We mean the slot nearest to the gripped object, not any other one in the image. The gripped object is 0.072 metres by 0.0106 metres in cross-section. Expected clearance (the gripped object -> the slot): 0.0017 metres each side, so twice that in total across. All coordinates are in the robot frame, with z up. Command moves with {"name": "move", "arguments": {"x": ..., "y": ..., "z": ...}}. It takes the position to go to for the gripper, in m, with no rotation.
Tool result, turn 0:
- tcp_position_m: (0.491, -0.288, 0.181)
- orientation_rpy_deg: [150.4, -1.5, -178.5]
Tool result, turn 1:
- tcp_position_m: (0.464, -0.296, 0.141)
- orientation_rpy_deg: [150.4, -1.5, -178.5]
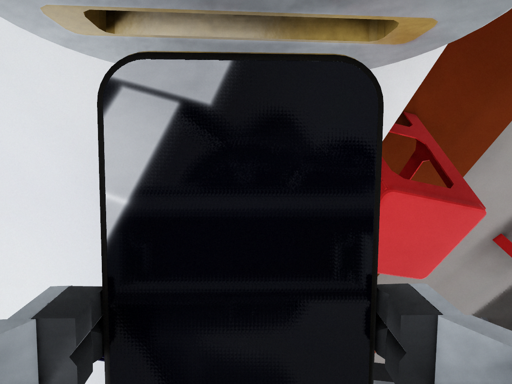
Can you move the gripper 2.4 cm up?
{"name": "move", "arguments": {"x": 0.464, "y": -0.296, "z": 0.165}}

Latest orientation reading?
[150.4, -1.5, -178.5]

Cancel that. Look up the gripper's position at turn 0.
(0.491, -0.288, 0.181)
